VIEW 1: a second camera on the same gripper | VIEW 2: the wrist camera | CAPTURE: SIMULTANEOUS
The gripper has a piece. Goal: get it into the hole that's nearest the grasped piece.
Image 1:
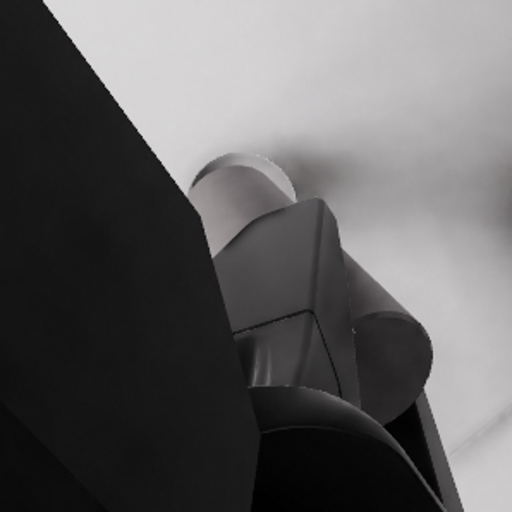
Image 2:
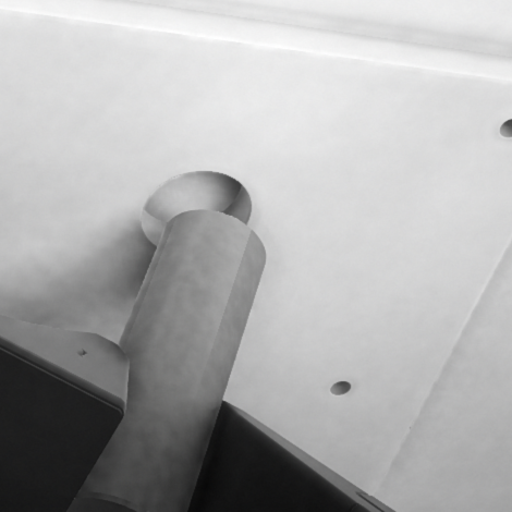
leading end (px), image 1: [229, 213]
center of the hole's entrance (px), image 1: [241, 206]
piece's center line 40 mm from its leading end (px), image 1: [341, 337]
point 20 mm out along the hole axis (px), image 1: [235, 241]
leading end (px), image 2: [215, 245]
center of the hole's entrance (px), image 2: [196, 214]
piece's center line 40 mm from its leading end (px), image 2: [134, 470]
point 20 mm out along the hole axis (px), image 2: [218, 307]
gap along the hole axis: 7.4 mm
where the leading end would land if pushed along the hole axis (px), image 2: [207, 212]
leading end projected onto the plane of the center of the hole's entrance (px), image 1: [232, 201]
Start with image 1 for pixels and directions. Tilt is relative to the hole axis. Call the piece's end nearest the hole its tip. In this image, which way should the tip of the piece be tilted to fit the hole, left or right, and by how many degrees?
Right, 23 degrees
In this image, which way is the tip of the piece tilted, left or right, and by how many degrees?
Left, 23 degrees
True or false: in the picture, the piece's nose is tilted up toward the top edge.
True
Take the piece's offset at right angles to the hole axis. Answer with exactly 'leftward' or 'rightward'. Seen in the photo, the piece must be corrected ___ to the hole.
rightward
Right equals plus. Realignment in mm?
1.5 mm
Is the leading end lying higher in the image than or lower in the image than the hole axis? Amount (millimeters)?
higher, 0.7 mm
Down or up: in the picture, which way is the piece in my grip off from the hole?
up
